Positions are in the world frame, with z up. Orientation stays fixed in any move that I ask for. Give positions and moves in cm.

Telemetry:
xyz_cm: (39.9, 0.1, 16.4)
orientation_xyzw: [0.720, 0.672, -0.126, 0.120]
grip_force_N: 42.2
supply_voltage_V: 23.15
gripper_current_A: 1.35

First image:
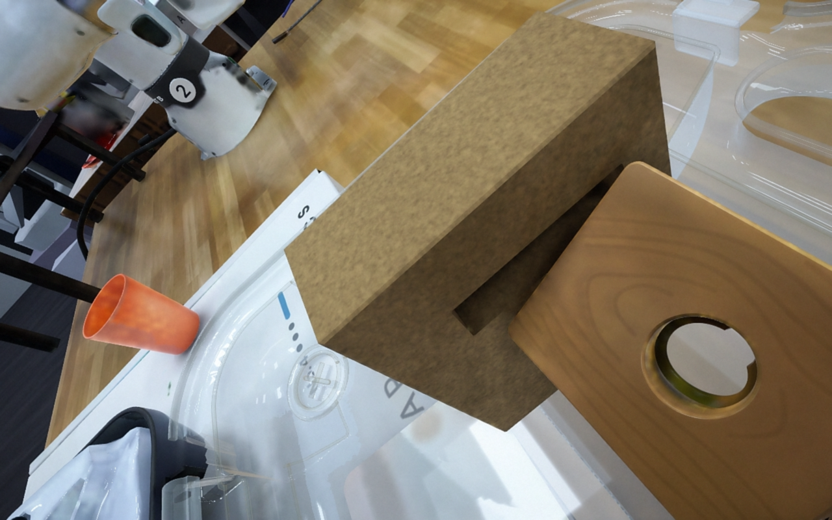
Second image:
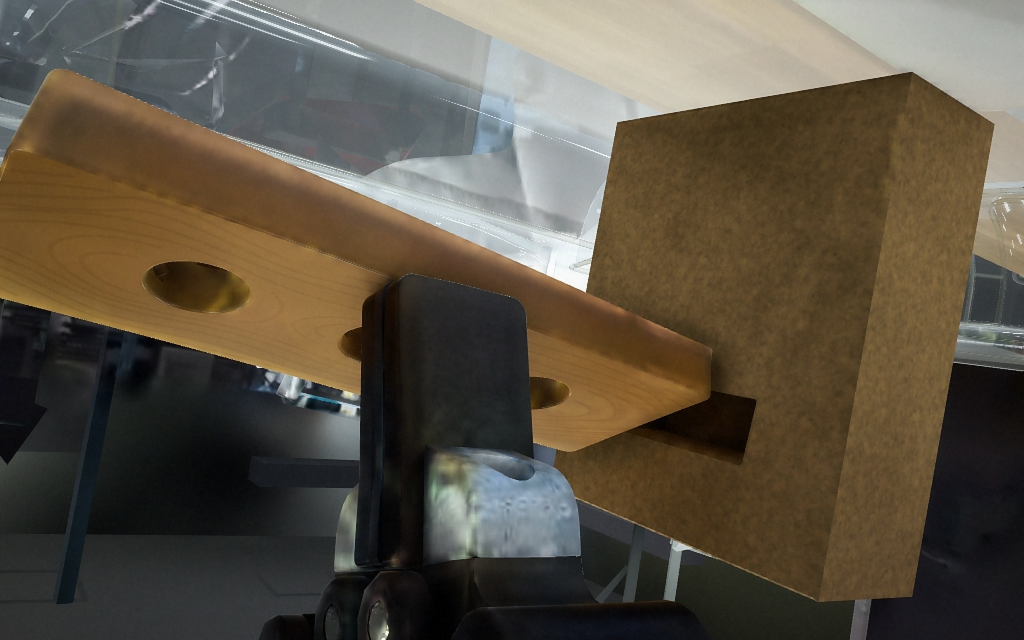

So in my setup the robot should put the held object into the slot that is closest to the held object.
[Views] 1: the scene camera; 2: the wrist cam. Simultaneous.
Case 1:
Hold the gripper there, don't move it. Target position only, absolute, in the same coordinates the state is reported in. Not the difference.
(39.9, 0.1, 16.4)
